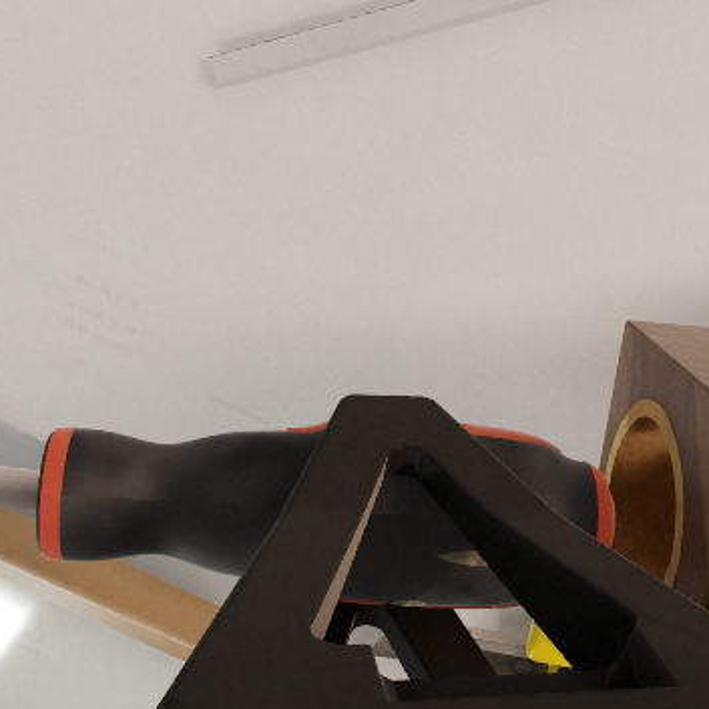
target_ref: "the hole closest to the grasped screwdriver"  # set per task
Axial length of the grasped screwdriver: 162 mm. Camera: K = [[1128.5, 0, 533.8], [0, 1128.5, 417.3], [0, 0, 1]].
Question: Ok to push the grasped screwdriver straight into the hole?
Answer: No. Tilt the grasped screwdriver's back end 2° down in the image, pivoting on its leading end. Shift the grasped screwdriver 2.2 mm up in the image and 2.7 mm towards the camera. Then push it straight in.
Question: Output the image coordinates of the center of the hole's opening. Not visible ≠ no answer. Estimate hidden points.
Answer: [638, 513]
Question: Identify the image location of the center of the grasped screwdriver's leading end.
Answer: [608, 525]
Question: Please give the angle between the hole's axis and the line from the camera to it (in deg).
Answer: 69
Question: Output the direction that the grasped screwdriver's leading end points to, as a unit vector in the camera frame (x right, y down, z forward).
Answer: [0.96, 0.10, 0.25]
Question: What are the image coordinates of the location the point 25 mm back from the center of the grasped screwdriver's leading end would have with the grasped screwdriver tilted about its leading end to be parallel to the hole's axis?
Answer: [459, 519]
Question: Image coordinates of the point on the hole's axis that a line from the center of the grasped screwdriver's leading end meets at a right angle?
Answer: [614, 512]
